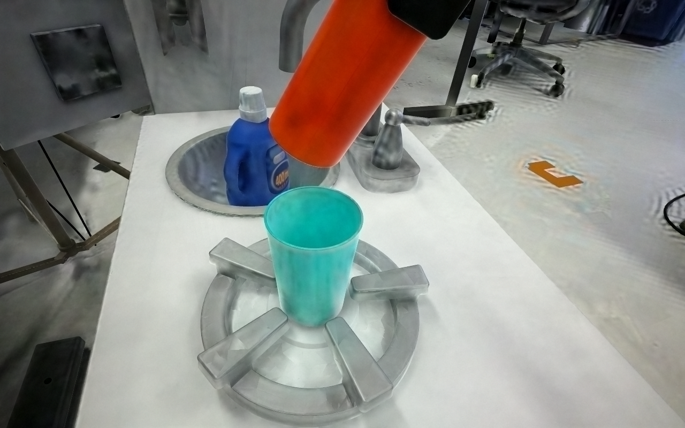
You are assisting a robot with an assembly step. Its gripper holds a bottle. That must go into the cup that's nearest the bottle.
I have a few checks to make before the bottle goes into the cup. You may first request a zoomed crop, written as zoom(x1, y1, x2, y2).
zoom(110, 0, 450, 340)
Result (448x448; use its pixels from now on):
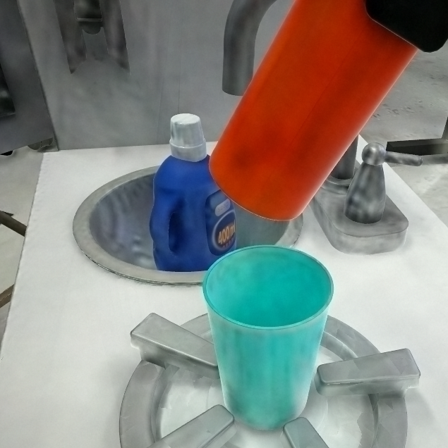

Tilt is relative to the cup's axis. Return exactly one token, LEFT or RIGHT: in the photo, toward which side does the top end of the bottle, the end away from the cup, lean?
RIGHT

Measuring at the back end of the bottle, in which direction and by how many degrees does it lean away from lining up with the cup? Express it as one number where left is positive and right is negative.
-26°

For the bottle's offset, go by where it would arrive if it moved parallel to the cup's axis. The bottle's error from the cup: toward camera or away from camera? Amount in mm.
Away from camera, 9.7 mm.

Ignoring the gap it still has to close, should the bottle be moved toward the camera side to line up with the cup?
Yes

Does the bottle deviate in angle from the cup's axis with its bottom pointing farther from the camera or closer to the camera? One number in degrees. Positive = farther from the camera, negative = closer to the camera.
+4
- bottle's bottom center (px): (256, 185)
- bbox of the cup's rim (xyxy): [206, 246, 330, 326]
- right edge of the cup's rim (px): (330, 283)
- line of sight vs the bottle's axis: 61°
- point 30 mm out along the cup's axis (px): (271, 214)
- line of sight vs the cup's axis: 50°
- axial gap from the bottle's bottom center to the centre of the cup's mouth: 35.2 mm
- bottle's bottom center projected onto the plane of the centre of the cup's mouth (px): (255, 266)
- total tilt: 26°
